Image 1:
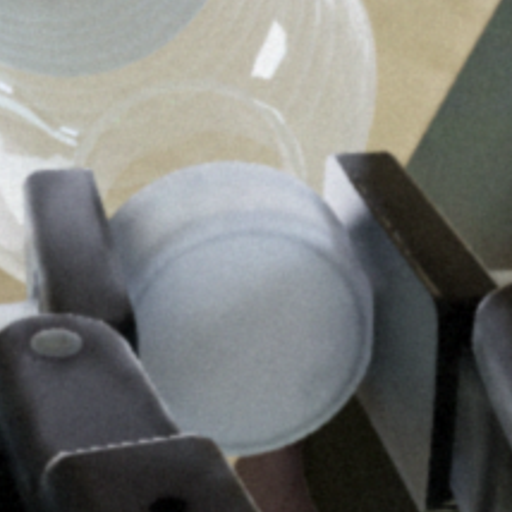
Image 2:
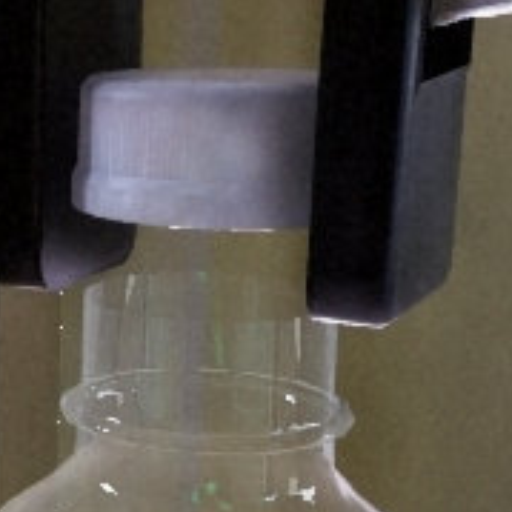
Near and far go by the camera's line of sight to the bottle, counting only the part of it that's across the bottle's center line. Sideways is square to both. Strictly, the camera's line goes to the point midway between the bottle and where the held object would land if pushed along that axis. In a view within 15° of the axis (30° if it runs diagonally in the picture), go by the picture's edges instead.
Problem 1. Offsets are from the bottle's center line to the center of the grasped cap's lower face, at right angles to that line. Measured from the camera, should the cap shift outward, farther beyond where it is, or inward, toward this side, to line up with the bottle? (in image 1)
Inward
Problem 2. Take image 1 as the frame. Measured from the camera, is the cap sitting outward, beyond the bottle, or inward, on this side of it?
Outward
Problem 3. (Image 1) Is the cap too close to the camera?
No.
